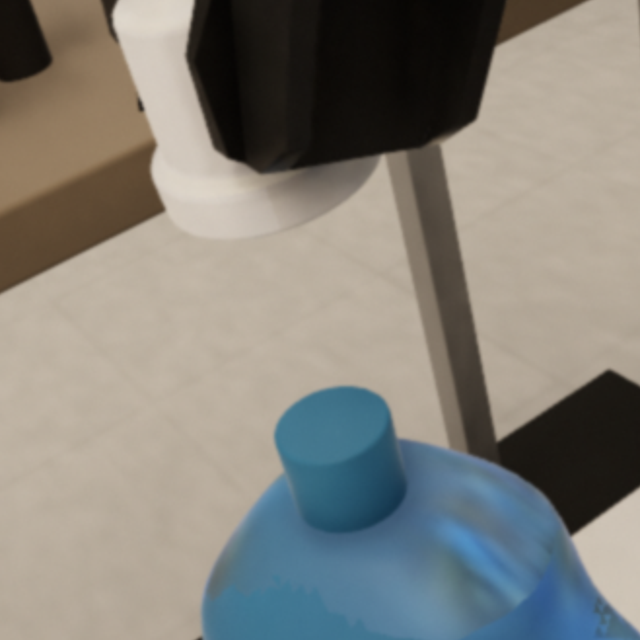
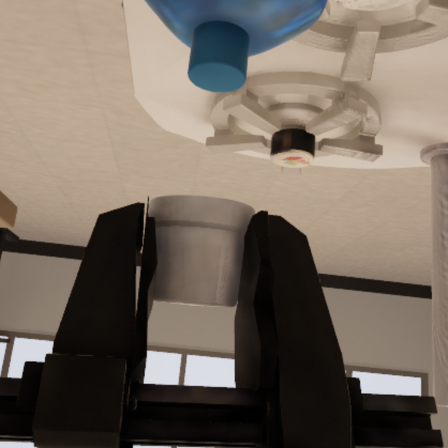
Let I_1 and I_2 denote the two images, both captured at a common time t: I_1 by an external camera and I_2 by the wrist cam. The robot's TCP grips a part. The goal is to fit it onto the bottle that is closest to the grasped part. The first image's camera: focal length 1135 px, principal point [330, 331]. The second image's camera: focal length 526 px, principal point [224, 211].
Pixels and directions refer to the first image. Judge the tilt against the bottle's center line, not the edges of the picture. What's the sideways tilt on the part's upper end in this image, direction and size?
Left, 4.0°

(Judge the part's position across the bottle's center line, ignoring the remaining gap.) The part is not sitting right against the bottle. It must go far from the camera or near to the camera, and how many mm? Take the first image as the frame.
Near to the camera, by 0.8 mm.

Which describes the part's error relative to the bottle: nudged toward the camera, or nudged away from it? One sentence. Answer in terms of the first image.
It's nudged away from the camera.

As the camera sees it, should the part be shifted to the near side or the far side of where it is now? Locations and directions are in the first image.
the near side

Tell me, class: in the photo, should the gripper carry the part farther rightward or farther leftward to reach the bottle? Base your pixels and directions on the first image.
It should carry it farther leftward.

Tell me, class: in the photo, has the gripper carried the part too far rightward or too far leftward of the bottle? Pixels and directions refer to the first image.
It has carried it too far rightward.

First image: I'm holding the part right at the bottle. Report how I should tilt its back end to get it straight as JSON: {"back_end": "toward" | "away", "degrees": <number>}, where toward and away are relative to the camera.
{"back_end": "away", "degrees": 3.5}

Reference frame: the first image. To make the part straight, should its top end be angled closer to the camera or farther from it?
It should be angled farther from the camera.
